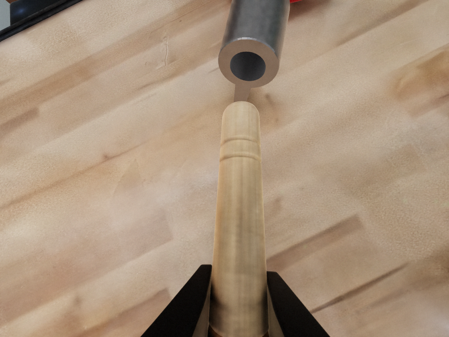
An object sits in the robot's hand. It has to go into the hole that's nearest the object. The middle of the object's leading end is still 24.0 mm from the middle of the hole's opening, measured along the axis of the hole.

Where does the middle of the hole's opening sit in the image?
(247, 67)
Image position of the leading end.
(240, 110)
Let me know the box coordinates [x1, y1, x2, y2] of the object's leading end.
[224, 98, 257, 121]
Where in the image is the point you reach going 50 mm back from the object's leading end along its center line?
(239, 226)
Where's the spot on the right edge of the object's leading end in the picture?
(256, 112)
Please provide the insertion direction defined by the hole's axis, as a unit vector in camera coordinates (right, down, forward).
[0.21, -0.97, 0.13]
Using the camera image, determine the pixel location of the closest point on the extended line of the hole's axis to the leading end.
(237, 112)
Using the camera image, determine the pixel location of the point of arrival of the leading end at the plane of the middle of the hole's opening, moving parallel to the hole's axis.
(250, 64)
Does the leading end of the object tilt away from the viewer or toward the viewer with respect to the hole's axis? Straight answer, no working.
Away
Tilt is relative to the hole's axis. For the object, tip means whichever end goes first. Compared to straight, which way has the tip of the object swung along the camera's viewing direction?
Away from the camera
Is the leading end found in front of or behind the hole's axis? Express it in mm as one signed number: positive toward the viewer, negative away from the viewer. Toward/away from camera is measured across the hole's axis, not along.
2.4
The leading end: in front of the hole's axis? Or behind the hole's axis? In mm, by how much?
In front, 2.4 mm
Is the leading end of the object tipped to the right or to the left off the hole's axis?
Left
